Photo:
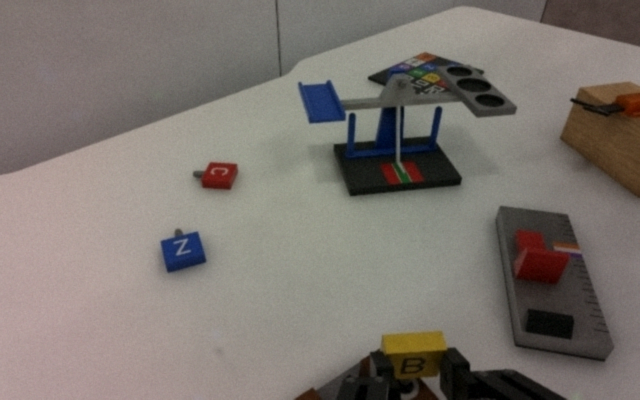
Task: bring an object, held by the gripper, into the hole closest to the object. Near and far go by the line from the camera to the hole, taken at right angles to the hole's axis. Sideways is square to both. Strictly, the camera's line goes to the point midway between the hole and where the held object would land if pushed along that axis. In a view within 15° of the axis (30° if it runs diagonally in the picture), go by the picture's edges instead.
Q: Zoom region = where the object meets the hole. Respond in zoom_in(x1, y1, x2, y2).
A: zoom_in(340, 300, 440, 400)
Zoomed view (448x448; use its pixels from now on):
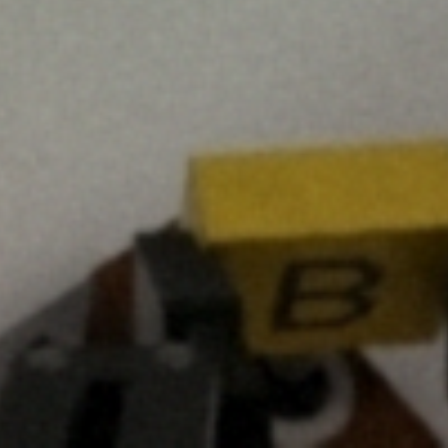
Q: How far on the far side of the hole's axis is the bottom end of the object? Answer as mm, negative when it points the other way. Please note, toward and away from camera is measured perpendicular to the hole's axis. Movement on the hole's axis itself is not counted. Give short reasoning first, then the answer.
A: Leading end at x=289, y=360, hole at x=287, y=383
Gap along the axis ≈ 1.4 mm
Pushed straight in, it lands at x=287, y=367
Its miss has a component of 15.3 px farther from the camera
Scale that way ≈ 8.54 px/mm
Offset = 15.3 / 8.54 = 1.8 mm
Answer: 1.8
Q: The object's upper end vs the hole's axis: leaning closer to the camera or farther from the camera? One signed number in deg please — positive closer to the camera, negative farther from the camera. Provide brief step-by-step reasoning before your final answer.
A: Leading end at x=289, y=360
30 mm back along its center line: x=326, y=215
If it were straight, that would be at x=328, y=195
The difference has a component of 18.6 px closer to the camera
At about 8.75 px/mm, that's 18.6 / 8.75 = 2.1 mm
Its upper end leans asin(2.1 / 30) = 4° that way, so its leading end points farther from the camera
Answer: 4
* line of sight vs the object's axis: 27 deg
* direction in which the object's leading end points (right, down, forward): [0.01, 0.74, 0.68]
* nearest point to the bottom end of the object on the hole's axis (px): x=289, y=376
